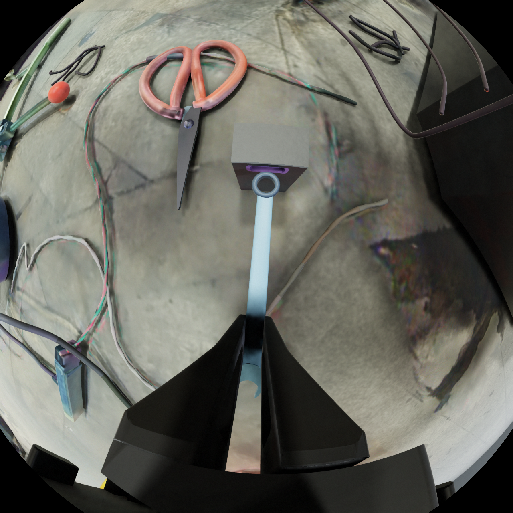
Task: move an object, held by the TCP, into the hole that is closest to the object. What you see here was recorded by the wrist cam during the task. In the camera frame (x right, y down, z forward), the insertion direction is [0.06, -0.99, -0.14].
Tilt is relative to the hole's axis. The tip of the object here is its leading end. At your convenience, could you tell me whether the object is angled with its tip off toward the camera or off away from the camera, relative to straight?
Away
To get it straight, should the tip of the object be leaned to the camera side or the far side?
Lean it 6° to the camera side.
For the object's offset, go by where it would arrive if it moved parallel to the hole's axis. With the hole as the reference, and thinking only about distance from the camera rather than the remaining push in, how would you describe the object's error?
Closer to the camera than the target
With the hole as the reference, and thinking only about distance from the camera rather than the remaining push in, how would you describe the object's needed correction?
Further from the camera
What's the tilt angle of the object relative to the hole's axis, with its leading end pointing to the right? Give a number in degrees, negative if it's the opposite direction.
1
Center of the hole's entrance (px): [267, 169]
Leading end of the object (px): [266, 172]
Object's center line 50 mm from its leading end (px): [259, 271]
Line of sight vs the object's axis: 69 degrees
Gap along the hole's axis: 3.2 mm
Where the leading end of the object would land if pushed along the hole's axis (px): [267, 166]
